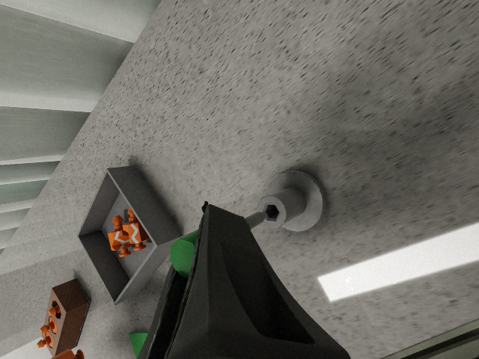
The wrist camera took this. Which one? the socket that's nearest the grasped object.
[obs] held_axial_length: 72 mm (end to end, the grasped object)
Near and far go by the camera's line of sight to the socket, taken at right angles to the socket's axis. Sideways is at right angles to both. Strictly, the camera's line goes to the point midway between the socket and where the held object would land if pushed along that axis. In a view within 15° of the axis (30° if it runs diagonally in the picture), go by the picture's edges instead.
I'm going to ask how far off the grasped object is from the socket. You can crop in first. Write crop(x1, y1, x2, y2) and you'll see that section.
crop(230, 140, 330, 240)
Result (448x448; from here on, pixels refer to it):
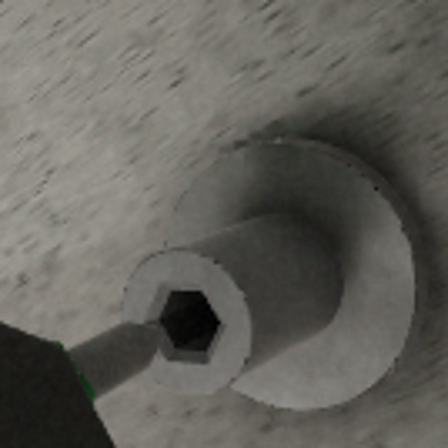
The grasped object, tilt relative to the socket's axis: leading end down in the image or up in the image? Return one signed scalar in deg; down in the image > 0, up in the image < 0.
-2
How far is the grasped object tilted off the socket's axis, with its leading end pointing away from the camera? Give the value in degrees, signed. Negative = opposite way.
+4
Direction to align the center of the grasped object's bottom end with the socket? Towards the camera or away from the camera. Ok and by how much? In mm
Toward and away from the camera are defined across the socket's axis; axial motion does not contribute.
away, 3.7 mm
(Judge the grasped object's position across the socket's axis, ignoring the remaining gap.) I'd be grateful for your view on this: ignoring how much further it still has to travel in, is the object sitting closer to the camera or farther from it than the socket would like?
closer
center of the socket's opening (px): [184, 322]
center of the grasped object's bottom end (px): [153, 335]
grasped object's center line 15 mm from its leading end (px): [101, 364]
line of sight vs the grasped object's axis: 30 degrees
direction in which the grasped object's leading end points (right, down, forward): [0.50, -0.14, 0.85]
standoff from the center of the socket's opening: 14.4 mm
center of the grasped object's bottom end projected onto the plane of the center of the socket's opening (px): [203, 312]
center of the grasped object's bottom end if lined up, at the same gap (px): [133, 346]
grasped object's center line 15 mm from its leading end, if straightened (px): [93, 362]
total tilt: 5 degrees
